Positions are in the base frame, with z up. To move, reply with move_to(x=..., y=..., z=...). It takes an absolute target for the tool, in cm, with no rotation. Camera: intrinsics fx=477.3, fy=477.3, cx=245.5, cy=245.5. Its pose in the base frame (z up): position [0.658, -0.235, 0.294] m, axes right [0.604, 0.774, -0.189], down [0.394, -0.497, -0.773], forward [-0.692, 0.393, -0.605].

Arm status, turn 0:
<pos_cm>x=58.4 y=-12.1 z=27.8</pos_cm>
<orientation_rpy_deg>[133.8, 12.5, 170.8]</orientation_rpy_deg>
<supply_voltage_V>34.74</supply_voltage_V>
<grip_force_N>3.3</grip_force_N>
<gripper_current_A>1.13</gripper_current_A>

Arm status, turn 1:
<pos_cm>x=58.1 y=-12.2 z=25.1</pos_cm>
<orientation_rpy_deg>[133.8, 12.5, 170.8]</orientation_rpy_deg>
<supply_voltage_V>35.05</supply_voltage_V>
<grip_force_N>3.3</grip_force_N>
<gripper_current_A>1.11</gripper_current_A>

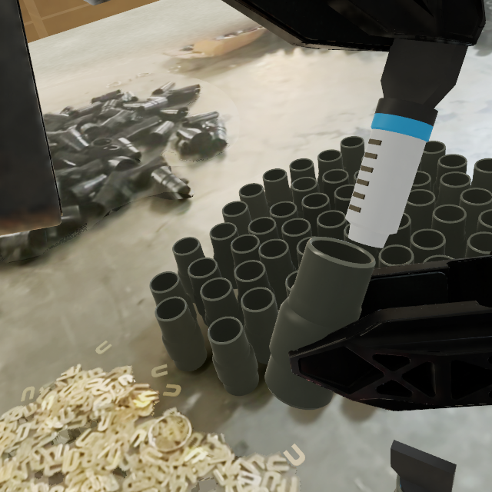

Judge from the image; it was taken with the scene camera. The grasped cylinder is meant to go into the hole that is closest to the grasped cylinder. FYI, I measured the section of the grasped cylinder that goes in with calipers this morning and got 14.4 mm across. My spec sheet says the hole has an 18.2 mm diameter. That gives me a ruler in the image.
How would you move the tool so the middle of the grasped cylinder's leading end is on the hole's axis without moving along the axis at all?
move_to(x=57.3, y=-12.1, z=25.0)
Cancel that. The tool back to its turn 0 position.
move_to(x=58.4, y=-12.1, z=27.8)
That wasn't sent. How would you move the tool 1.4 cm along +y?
move_to(x=58.1, y=-10.8, z=25.1)
